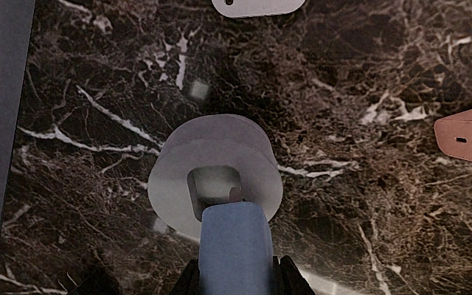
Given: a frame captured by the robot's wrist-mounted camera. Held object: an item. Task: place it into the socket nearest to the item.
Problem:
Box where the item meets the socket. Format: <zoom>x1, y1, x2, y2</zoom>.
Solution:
<zoom>100, 25, 370, 295</zoom>
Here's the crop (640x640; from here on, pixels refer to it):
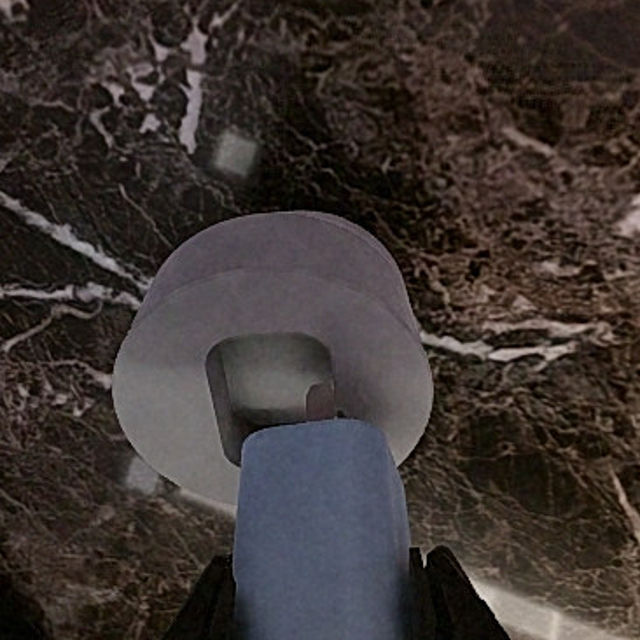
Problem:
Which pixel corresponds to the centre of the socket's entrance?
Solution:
(274, 408)
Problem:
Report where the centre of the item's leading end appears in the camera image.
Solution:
(327, 399)
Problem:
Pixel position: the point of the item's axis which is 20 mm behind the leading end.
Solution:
(329, 488)
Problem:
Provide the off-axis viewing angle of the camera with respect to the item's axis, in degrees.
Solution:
61
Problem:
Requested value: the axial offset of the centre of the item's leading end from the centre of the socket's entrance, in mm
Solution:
6
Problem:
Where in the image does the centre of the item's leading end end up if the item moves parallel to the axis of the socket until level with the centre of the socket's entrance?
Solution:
(326, 381)
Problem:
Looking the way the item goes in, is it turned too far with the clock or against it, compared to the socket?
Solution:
Against it
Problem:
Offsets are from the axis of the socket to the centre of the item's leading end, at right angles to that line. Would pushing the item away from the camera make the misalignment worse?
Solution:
No
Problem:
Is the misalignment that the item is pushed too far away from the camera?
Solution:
No
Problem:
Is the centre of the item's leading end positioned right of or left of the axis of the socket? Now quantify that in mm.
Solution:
12 mm right
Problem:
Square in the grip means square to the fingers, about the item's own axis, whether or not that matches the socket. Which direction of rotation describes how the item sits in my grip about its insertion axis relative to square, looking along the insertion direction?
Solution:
Counterclockwise
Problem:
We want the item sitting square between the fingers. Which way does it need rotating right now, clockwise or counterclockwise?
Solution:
It needs rotating clockwise, by 14°.
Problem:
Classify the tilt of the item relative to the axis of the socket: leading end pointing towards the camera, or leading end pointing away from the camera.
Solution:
Towards
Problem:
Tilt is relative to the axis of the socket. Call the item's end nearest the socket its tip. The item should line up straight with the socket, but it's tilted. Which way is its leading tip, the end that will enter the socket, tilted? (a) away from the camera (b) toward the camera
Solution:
b
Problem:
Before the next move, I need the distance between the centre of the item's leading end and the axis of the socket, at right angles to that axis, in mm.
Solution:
15
